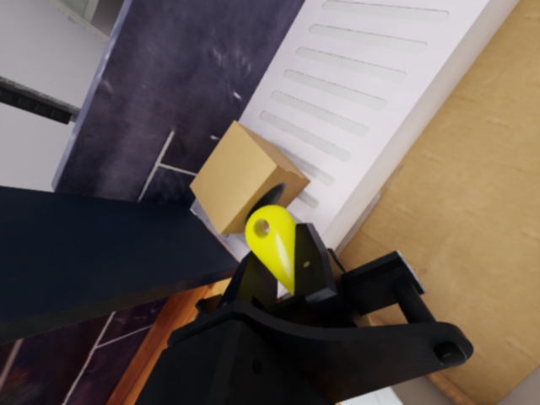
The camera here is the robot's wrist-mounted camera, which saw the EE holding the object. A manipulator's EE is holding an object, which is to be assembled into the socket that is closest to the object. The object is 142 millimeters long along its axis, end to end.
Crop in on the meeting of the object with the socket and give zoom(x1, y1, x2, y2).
zoom(190, 180, 310, 300)
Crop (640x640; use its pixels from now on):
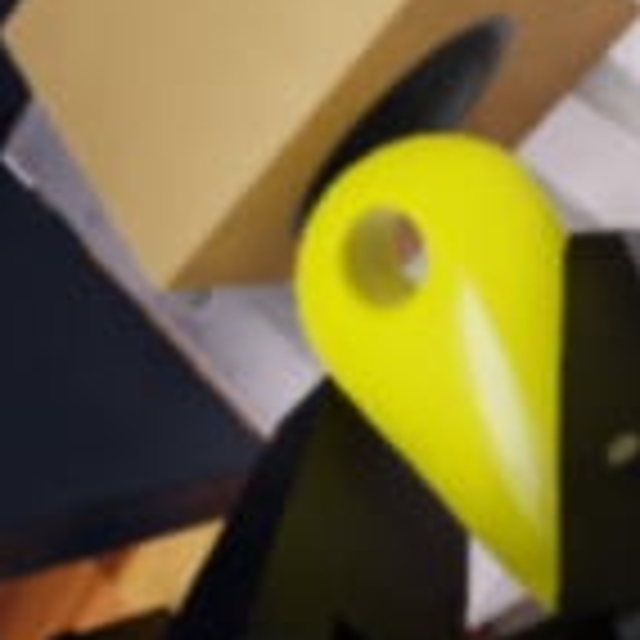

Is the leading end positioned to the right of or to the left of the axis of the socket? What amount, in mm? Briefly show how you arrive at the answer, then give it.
Leading end at [357, 166], socket at [400, 134]
Gap along the axis ≈ 3.6 mm
Pushed straight in, it lands at [340, 143]
Its miss has a component of 52.4 px to the left
Scale that way ≈ 8.64 px/mm
Offset = 52.4 / 8.64 = 6.1 mm
So: 6.1 mm left

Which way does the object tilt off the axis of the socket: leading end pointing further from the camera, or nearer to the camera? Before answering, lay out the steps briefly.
If it were straight, the object would be seen about 64° from end-on
It's seen about 75° from end-on
Its tail end leans 75 - 64 = 11° further from the camera, so its leading end points nearer to the camera
So: Nearer

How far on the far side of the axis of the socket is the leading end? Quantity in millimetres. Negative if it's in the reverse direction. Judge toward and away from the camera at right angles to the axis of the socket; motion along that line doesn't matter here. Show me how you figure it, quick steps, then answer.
Leading end at [357, 166], socket at [400, 134]
Gap along the axis ≈ 3.6 mm
Pushed straight in, it lands at [340, 143]
Its miss has a component of 29.2 px nearer to the camera
Scale that way ≈ 3.83 px/mm
Offset = 29.2 / 3.83 = 7.6 mm
So: -7.6

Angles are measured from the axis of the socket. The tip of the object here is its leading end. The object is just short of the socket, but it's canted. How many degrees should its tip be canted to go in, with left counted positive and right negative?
+5°

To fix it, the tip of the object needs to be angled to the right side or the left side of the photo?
It needs to be angled to the left side.
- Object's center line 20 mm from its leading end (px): [454, 319]
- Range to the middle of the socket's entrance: 13.1 cm
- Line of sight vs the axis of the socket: 64°
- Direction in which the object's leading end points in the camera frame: [-0.53, -0.81, 0.26]
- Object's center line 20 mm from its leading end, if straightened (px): [463, 304]
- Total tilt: 11°
